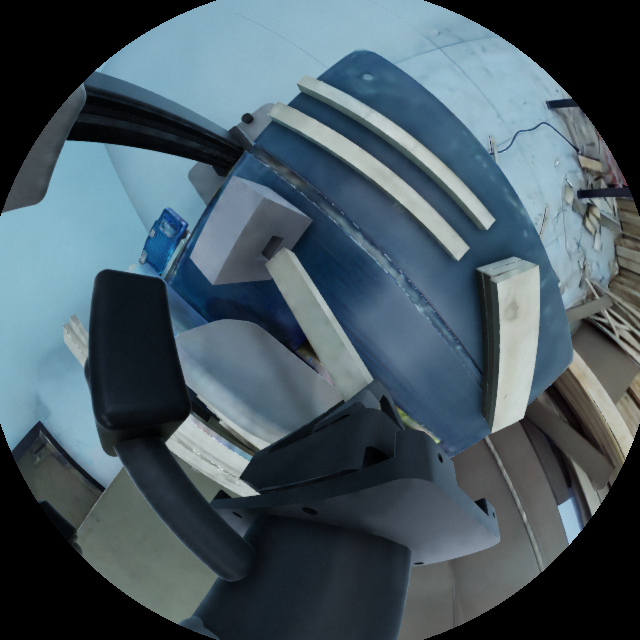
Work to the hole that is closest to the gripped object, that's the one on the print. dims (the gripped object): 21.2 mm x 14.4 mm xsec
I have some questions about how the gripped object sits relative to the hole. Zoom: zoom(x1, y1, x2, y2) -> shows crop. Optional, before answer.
zoom(230, 200, 380, 350)
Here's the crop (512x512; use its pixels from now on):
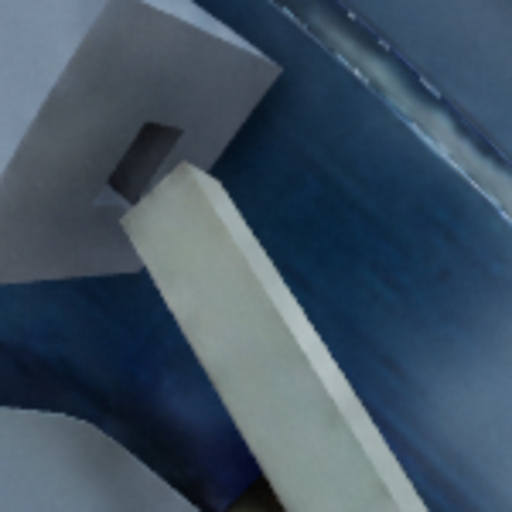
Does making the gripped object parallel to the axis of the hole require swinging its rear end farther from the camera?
yes
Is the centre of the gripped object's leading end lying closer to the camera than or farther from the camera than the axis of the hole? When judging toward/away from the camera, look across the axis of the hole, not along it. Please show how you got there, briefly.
Leading end at (169, 199), hole at (138, 166)
Gap along the axis ≈ 15.2 mm
Pushed straight in, it lands at (128, 162)
Its miss has a component of 10.0 px closer to the camera
Scale that way ≈ 1.93 px/mm
Offset = 10.0 / 1.93 = 5.2 mm
Final answer: closer
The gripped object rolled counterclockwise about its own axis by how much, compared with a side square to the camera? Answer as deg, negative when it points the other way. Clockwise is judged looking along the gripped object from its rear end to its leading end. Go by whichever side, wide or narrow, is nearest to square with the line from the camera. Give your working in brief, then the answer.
Across its leading end, its midline runs from (138, 228) to (200, 169)
Square to the camera, that would run from (131, 222) to (207, 176)
So it's rolled about 21° counterclockwise
Final answer: 21
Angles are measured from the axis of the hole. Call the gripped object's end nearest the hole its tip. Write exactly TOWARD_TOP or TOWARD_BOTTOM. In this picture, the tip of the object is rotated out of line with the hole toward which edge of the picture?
TOWARD_TOP
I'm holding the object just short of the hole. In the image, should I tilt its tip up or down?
Down
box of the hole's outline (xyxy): [91, 121, 184, 207]
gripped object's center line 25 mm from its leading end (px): (214, 274)
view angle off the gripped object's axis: 51°
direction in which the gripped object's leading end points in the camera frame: [-0.49, -0.80, 0.35]
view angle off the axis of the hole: 61°
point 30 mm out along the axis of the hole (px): (220, 239)
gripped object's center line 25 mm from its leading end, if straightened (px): (241, 265)
